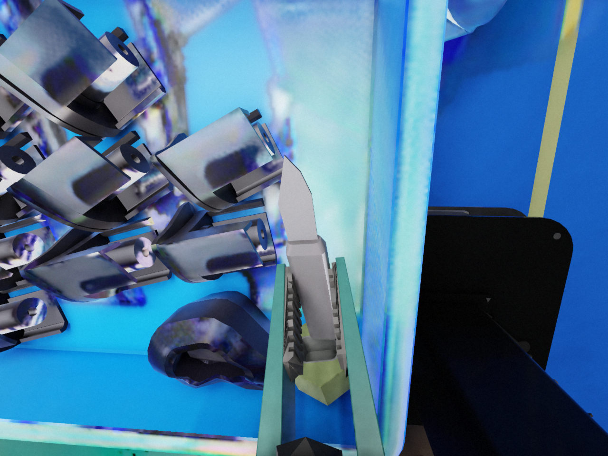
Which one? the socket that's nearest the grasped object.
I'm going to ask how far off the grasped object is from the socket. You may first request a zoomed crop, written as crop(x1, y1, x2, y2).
crop(280, 260, 420, 400)
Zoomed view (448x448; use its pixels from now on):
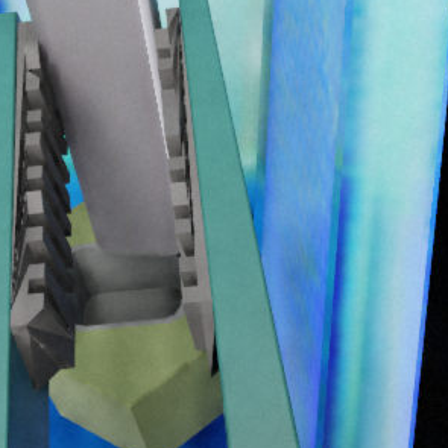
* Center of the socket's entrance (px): (122, 282)
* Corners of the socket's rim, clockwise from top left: (64, 250), (176, 238), (184, 316), (65, 328)
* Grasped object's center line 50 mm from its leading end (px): (106, 60)
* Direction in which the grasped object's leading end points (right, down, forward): [0.17, 0.77, 0.62]
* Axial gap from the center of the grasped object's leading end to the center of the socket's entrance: 0.4 cm
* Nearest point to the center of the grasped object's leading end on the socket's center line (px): (119, 272)
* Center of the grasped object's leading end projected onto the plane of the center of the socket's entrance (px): (149, 245)
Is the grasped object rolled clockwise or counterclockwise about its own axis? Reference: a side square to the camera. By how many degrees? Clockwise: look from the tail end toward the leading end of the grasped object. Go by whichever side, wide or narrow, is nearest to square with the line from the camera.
Clockwise, 15°
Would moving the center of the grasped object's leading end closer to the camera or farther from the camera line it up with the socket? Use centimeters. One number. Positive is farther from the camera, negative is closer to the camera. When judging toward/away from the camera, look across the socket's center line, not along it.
-0.5
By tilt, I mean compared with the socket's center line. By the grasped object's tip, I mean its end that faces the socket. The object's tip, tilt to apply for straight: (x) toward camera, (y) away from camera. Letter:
y
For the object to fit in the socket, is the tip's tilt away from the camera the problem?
No
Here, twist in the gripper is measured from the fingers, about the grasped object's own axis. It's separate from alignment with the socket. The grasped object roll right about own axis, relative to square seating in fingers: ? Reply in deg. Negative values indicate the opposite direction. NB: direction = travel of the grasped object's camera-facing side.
-6
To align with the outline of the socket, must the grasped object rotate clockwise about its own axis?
No
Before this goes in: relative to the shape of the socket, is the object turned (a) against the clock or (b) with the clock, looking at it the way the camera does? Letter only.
b
